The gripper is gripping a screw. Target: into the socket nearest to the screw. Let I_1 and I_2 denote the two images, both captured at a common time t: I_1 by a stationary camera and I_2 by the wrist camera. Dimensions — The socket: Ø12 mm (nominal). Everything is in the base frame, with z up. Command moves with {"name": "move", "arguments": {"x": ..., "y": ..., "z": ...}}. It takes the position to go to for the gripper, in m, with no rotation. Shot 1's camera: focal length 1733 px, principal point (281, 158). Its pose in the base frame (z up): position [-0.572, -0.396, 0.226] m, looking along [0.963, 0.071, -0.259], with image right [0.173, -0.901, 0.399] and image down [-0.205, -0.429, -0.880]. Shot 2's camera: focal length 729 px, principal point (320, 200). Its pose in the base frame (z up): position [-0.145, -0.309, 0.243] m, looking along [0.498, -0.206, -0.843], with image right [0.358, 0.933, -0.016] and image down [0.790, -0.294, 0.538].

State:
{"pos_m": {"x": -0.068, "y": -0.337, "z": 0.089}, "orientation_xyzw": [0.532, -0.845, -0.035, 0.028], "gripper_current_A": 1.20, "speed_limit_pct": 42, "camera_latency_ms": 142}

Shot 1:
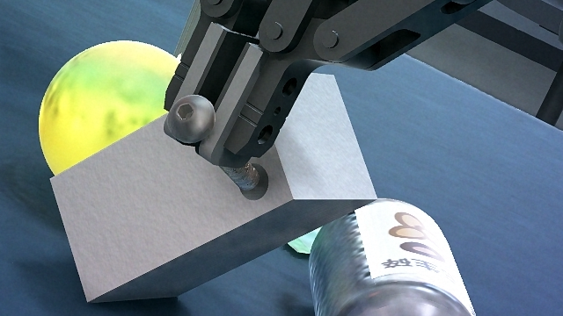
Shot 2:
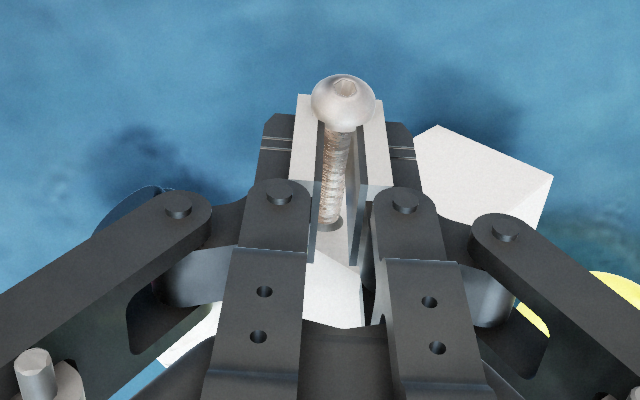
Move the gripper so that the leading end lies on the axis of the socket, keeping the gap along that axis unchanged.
{"name": "move", "arguments": {"x": -0.068, "y": -0.338, "z": 0.089}}
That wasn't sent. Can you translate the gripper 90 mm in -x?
{"name": "move", "arguments": {"x": -0.158, "y": -0.337, "z": 0.089}}
